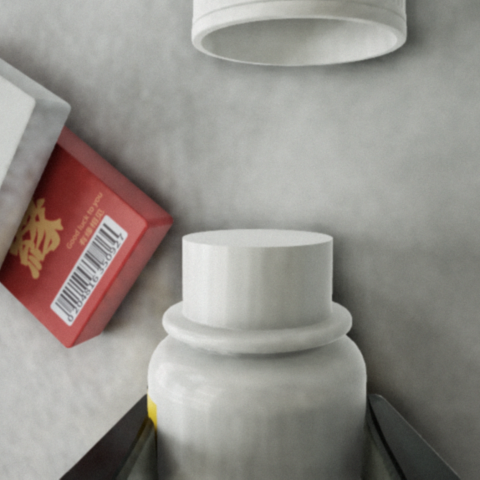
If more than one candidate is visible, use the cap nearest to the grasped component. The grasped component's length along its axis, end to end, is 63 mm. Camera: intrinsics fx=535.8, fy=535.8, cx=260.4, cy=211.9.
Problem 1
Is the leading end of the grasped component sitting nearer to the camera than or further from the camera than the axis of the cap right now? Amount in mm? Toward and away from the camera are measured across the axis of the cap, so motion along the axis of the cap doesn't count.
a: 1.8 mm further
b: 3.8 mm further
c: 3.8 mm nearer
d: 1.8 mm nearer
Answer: b
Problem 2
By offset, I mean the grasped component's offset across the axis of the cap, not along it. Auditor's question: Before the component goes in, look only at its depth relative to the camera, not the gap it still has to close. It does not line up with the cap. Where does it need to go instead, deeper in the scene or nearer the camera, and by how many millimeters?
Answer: Nearer the camera, 3.8 mm
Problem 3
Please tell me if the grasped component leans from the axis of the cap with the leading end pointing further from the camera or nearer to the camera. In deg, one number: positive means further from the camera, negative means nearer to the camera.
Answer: 0.3
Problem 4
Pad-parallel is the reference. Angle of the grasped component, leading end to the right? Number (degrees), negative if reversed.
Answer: 0.1
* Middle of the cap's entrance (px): (297, 45)
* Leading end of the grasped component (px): (257, 236)
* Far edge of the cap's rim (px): (294, 64)
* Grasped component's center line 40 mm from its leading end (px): (256, 468)
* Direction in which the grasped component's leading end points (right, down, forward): [0.00, -1.00, -0.07]
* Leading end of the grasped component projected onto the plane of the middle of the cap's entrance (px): (258, 51)
